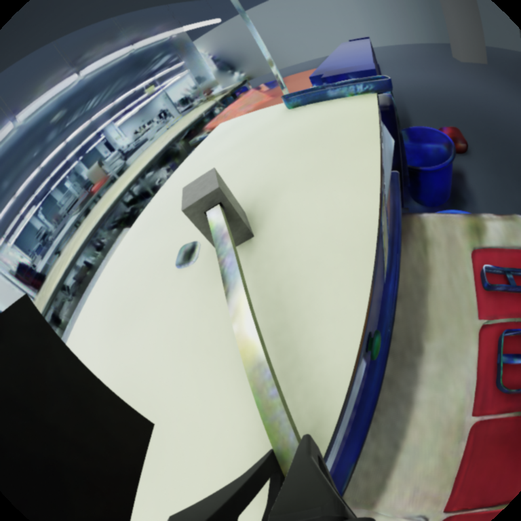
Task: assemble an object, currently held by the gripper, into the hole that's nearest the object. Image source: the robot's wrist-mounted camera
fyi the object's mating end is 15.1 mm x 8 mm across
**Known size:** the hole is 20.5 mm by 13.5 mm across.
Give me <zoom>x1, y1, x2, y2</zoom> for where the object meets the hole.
<zoom>160, 170, 260, 270</zoom>
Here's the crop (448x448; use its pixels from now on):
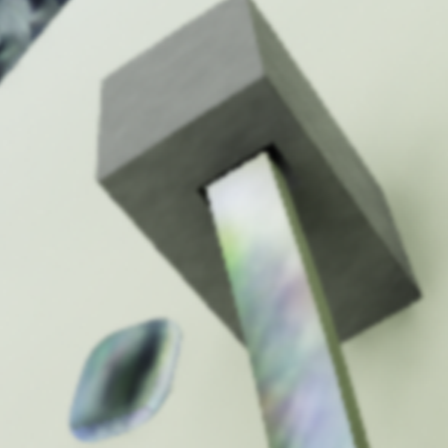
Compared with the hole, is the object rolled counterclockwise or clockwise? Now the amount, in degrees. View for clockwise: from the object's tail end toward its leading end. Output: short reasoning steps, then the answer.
Across its leading end, its midline runs from [215, 198] to [274, 163]
Matched to the hole, that would run from [216, 198] to [273, 162]
So it's rolled about 2° clockwise
=> Clockwise, 2 degrees
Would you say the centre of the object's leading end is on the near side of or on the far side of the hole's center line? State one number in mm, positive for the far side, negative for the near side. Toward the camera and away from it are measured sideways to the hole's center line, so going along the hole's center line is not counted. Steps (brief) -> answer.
Leading end at [244, 180], hole at [249, 186]
Gap along the axis ≈ 7.3 mm
Pushed straight in, it lands at [241, 164]
Its miss has a component of 23.3 px to the near side
Scale that way ≈ 3.8 px/mm
Offset = 23.3 / 3.8 = 6.1 mm
=> -6.1
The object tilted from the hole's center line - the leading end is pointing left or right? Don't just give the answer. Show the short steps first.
Leading end at [244, 180]
50 mm back along its center line: [293, 341]
If it were straight, that would be at [270, 321]
The difference has a component of 19.3 px right
At about 5.47 px/mm, that's 19.3 / 5.47 = 3.5 mm
Its tail end leans asin(3.5 / 50) = 4° that way, so its leading end points left
=> Left
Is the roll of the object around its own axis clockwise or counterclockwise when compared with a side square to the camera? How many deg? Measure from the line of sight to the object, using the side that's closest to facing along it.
Counterclockwise, 17 degrees
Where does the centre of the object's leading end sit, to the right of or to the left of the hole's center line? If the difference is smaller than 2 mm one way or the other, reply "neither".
neither
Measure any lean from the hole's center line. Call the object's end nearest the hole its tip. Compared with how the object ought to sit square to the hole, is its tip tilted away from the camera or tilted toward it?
Toward it
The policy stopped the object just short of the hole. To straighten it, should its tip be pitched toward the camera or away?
Its tip should be pitched away from the camera.
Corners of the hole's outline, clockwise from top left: [195, 189], [272, 142], [303, 184], [228, 229]
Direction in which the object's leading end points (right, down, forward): [-0.31, -0.73, 0.60]
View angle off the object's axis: 38 degrees
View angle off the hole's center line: 31 degrees
